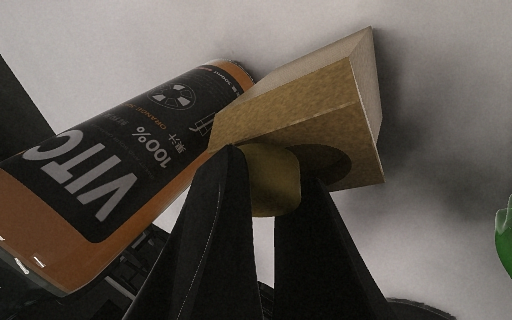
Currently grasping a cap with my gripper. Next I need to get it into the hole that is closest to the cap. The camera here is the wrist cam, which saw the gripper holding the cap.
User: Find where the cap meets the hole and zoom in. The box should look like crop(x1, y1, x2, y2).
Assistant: crop(130, 40, 400, 310)
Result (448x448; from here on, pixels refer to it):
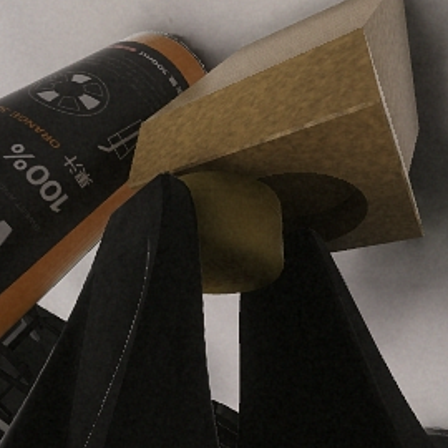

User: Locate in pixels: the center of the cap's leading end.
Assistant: (214, 209)

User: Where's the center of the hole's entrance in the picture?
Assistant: (292, 215)

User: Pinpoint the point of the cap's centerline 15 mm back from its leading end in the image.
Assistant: (214, 268)

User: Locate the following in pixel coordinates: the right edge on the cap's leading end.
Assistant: (280, 207)

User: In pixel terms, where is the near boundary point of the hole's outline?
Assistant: (299, 172)

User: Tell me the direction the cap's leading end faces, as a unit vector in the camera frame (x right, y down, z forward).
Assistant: [0.02, -0.84, 0.54]

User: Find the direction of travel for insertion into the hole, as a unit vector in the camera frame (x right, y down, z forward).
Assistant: [0.07, -0.84, 0.54]

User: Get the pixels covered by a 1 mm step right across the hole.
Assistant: 4.1

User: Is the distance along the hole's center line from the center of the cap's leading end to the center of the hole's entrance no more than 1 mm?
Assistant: yes

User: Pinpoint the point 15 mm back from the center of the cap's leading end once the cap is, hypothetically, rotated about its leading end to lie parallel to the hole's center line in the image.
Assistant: (210, 267)

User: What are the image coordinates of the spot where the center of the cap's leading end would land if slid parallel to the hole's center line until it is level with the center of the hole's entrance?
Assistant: (215, 206)

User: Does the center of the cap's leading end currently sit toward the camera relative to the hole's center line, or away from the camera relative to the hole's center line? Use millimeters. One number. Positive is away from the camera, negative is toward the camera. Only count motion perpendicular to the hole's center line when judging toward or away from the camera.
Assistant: -4.0

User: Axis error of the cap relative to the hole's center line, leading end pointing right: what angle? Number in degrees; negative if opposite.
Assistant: -3

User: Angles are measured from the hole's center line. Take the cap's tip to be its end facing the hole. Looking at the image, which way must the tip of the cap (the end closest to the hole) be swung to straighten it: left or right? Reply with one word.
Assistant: right

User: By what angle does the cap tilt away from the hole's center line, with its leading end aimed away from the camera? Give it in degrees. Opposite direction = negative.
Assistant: -1
